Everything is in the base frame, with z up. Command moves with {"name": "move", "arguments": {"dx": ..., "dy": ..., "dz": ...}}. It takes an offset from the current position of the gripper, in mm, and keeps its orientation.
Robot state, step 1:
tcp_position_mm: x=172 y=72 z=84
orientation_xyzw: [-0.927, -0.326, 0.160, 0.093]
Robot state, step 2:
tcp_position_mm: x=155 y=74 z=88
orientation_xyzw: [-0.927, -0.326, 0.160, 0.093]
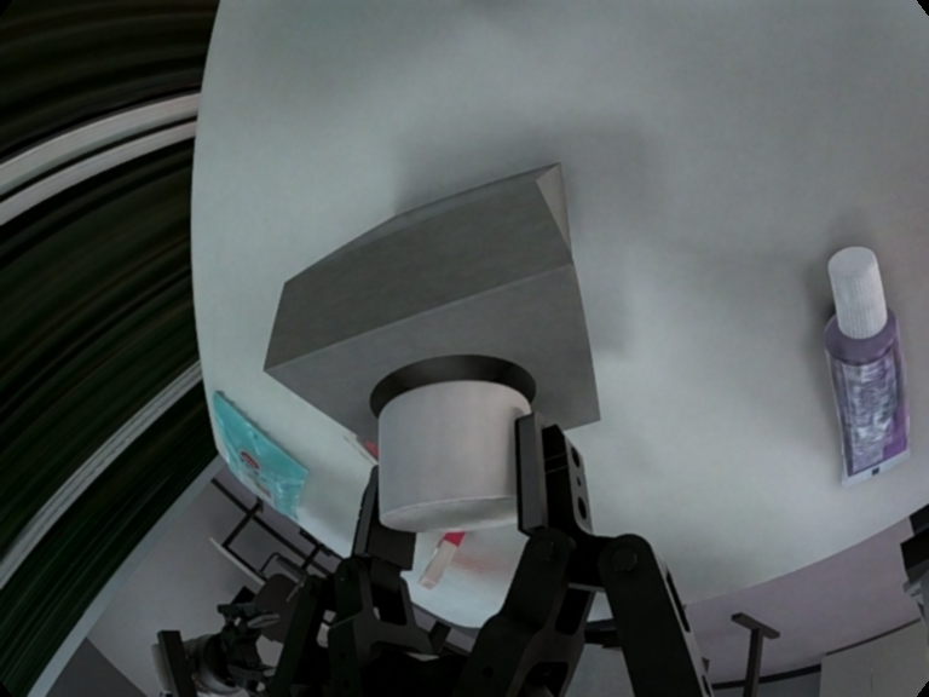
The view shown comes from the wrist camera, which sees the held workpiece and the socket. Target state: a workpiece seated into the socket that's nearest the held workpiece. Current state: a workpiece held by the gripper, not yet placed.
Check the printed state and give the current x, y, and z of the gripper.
x=155 y=74 z=88
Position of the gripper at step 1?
x=172 y=72 z=84
